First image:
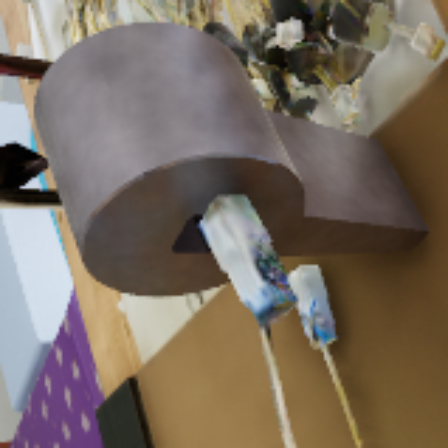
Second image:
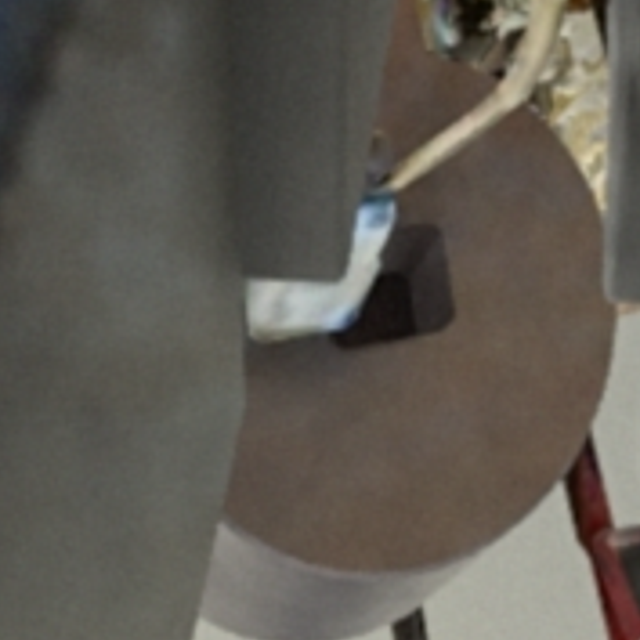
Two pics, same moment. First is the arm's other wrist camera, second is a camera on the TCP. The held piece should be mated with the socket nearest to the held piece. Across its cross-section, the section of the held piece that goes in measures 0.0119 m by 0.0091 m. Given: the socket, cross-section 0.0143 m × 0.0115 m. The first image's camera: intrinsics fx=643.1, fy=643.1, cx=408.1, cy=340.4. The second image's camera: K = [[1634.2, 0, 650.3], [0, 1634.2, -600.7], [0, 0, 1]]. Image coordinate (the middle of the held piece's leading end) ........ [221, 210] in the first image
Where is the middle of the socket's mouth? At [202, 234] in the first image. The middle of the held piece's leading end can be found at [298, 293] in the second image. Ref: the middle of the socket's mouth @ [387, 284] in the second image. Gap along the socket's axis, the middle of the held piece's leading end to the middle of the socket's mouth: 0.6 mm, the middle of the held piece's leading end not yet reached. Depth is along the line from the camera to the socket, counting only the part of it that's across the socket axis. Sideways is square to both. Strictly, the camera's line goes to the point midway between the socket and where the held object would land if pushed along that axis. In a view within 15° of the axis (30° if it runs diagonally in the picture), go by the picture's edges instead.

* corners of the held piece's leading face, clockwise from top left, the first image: [214, 193], [247, 193], [228, 225], [195, 227]
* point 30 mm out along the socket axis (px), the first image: [245, 339]
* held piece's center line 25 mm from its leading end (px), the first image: [271, 296]
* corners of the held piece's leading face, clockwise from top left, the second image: [240, 260], [345, 241], [357, 325], [249, 348]
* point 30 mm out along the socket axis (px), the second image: [451, 189]
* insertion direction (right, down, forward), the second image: [-0.32, 0.67, 0.67]
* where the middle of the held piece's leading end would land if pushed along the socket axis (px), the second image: [297, 295]
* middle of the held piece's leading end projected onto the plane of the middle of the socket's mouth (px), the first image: [220, 208]
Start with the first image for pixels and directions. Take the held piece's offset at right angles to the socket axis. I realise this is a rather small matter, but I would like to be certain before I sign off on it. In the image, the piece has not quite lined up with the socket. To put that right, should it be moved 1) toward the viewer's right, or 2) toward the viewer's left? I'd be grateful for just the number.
2
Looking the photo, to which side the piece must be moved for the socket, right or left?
Left
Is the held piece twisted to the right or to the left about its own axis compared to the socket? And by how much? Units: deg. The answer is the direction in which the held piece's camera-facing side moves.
1 deg left
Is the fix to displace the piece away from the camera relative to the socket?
Yes
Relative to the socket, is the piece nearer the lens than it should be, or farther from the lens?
Nearer
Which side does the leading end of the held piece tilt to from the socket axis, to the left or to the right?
left
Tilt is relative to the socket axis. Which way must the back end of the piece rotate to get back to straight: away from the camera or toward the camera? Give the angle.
Toward the camera, 2°
